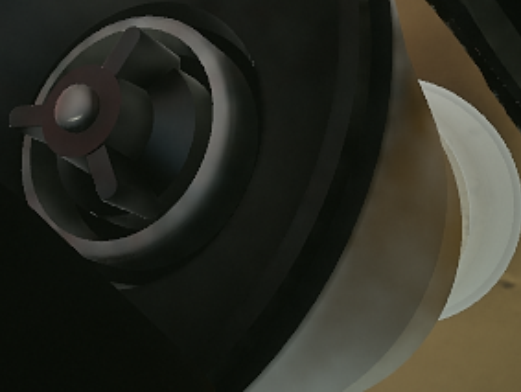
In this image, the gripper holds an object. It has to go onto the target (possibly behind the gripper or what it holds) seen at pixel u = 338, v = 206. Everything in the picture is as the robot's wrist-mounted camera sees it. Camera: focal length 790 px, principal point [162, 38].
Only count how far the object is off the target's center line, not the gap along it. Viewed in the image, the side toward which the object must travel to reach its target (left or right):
Right
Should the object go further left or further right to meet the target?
right
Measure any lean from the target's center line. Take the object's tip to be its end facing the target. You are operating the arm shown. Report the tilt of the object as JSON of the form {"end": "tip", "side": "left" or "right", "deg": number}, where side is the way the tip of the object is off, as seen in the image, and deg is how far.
{"end": "tip", "side": "right", "deg": 11}
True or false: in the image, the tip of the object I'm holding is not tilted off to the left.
True
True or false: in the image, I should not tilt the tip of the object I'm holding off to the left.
False
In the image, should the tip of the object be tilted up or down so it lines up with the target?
up
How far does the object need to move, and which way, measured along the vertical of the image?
1.6 mm toward the top
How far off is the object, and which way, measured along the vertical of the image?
1.6 mm toward the bottom
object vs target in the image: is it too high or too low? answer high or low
low
